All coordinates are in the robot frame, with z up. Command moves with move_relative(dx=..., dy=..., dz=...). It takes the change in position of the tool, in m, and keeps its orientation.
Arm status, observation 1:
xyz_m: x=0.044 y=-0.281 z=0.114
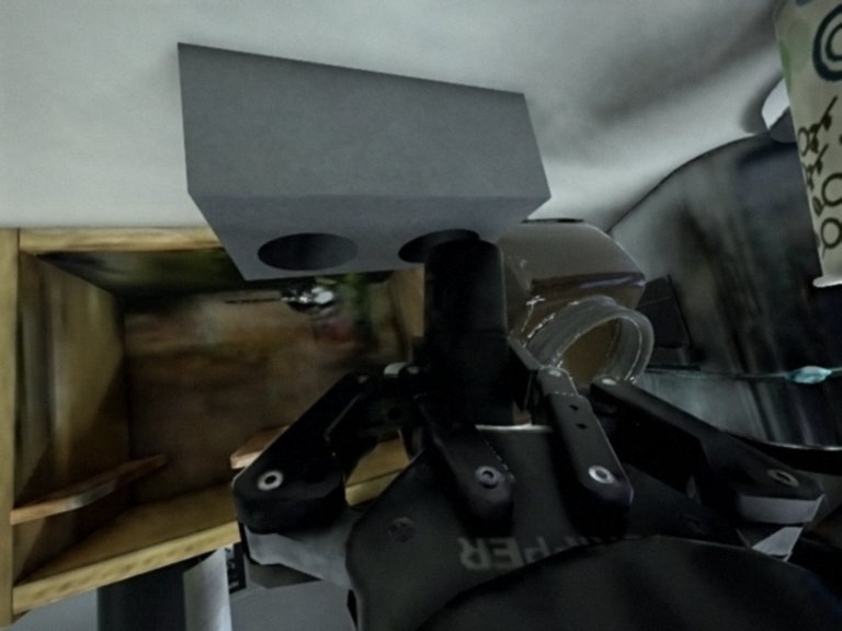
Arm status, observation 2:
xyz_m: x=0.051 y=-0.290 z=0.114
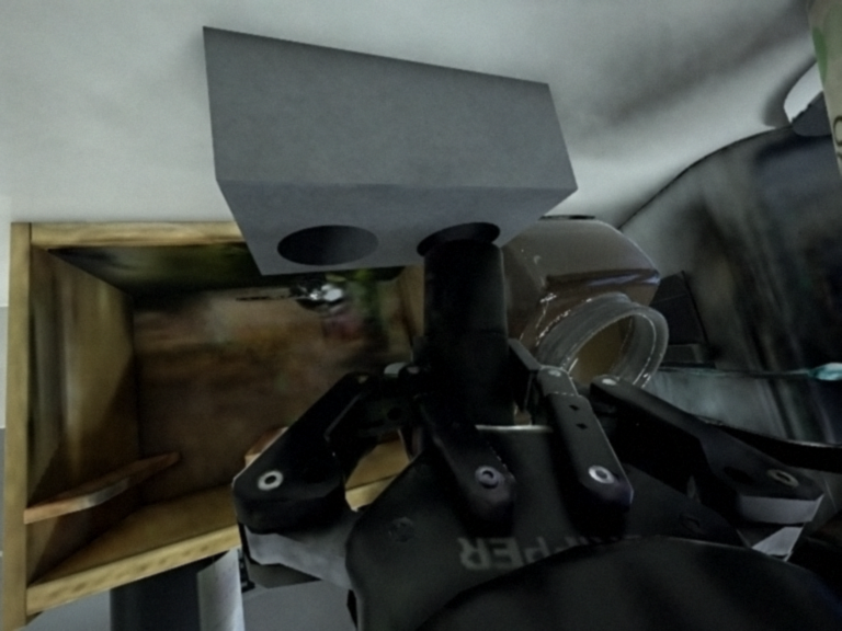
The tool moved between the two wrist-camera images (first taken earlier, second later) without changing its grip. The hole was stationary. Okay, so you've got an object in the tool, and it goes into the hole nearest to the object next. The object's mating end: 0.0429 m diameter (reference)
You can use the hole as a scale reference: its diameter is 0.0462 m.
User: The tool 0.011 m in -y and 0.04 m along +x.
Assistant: move_relative(dx=0.040, dy=-0.011, dz=0.000)
